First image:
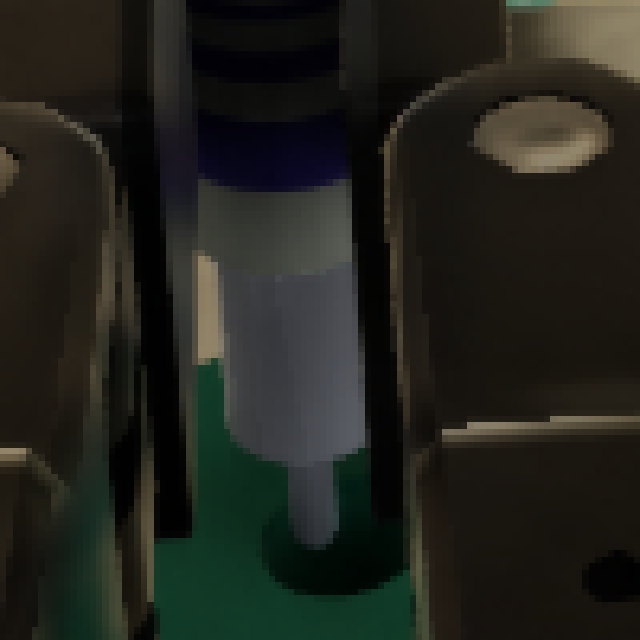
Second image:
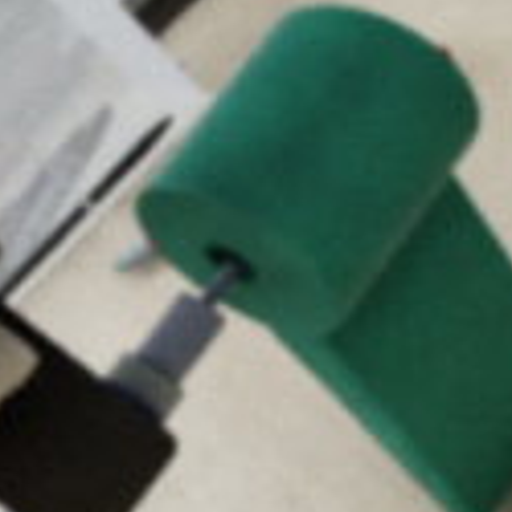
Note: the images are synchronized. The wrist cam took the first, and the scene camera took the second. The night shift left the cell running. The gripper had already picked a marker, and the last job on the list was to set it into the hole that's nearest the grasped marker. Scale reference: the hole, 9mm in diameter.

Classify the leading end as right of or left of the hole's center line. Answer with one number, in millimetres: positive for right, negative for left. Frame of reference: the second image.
0.5
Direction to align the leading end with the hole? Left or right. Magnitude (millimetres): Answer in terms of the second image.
0.5 mm left
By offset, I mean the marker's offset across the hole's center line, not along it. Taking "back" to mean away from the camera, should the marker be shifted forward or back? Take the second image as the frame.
back
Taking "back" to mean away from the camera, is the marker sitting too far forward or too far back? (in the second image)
too far forward
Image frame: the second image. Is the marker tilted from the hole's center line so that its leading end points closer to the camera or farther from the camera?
closer
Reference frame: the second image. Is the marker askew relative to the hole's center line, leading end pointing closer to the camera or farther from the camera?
closer
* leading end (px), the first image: x=316, y=542
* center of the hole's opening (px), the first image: x=344, y=535
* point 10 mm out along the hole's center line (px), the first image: x=312, y=390
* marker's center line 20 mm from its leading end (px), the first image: x=292, y=224
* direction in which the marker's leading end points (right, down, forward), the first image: [0.03, 0.88, 0.47]
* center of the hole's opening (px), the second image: x=231, y=264
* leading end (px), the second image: x=236, y=263
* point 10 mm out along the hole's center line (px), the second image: x=192, y=314
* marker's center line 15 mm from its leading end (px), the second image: x=177, y=342
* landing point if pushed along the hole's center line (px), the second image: x=236, y=263
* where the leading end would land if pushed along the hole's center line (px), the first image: x=316, y=542
